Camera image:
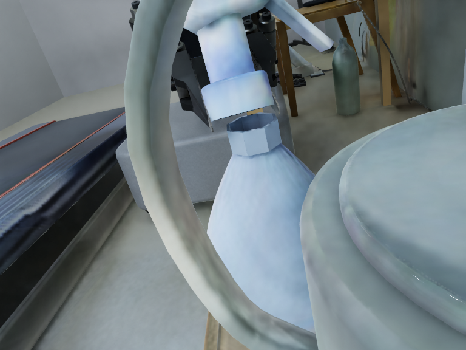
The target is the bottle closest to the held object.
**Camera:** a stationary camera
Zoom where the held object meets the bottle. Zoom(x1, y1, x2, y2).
zoom(150, 0, 340, 190)
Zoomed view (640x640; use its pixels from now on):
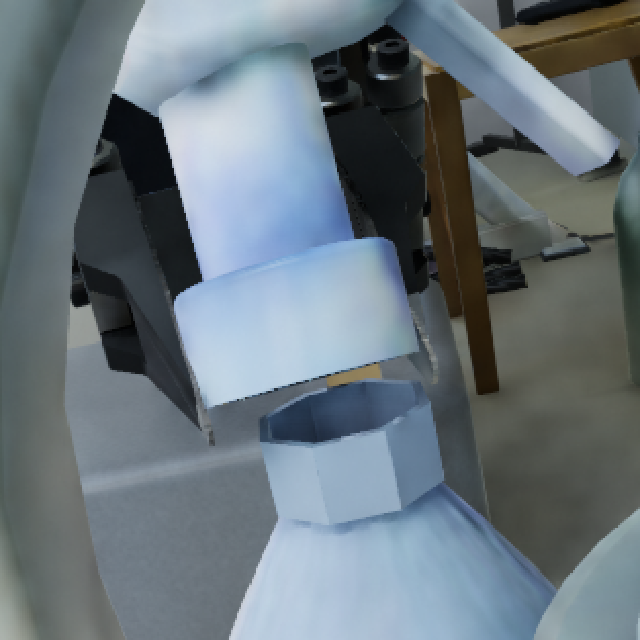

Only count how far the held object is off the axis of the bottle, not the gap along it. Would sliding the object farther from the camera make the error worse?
No

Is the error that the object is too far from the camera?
No

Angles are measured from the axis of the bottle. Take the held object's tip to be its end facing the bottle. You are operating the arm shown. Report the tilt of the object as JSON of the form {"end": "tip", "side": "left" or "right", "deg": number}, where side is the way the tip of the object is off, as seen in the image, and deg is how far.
{"end": "tip", "side": "right", "deg": 1.7}

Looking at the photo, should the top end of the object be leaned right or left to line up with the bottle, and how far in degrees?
Right, 1.7°

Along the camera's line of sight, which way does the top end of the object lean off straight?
Away from the camera

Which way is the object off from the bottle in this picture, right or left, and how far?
Left, 4 mm

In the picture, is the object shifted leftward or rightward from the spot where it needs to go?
It's shifted leftward.
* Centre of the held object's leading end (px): [309, 380]
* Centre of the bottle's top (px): [341, 410]
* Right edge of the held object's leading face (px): [419, 350]
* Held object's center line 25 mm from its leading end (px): [264, 205]
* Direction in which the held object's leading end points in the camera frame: [0.26, 0.95, 0.16]
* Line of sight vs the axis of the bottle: 71.5 deg
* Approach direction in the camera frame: [0.23, 0.87, 0.45]
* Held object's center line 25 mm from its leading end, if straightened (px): [269, 203]
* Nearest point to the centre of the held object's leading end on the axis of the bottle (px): [332, 369]
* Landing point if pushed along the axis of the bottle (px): [319, 422]
